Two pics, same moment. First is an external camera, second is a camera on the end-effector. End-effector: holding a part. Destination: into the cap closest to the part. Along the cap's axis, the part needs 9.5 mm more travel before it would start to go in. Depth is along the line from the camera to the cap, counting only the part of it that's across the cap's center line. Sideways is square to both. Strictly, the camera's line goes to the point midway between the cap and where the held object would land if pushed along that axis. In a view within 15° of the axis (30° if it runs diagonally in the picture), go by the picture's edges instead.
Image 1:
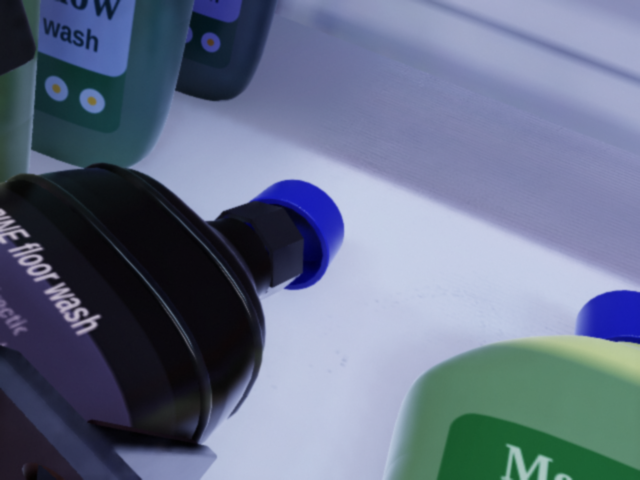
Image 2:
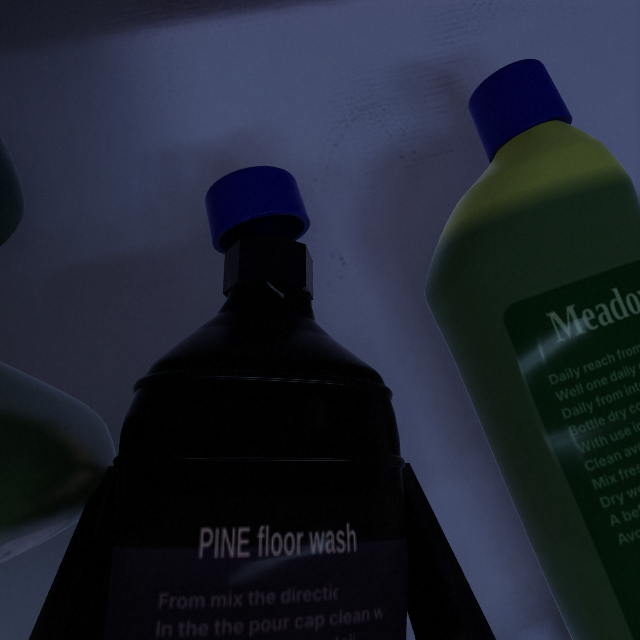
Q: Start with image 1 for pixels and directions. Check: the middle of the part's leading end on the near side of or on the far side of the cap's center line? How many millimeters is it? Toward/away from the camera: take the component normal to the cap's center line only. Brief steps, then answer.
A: Image 1: leading end at [268, 245], cap at [279, 245]
Image 2: leading end at [269, 256], cap at [262, 235]
Let g be the gap along the axis, d the offset away from image 1's camera, and s the offset to the right in image 1
s ≈ -2.4 mm
In image 1 it looks 2.1 mm out along the axis: 0.64 g + 0.76 d + 0.01 s = 2.1
In image 2 it looks 6.6 mm out along the axis: 0.92 g + 0.33 d + 0.19 s = 6.6
Solving: g = 9.6 mm, d = -5.2 mm
So: near side, 5.2 mm
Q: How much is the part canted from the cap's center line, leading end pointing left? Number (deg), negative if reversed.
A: -17
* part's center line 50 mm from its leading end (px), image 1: [133, 300]
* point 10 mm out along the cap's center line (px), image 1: [265, 261]
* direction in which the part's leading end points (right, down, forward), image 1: [0.59, -0.26, 0.77]
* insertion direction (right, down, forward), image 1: [0.39, -0.47, 0.79]
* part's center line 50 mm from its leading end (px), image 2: [265, 417]
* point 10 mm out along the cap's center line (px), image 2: [269, 264]
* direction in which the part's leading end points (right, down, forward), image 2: [-0.01, -0.94, 0.35]
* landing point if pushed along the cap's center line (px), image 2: [262, 228]
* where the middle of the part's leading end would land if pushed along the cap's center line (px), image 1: [282, 230]
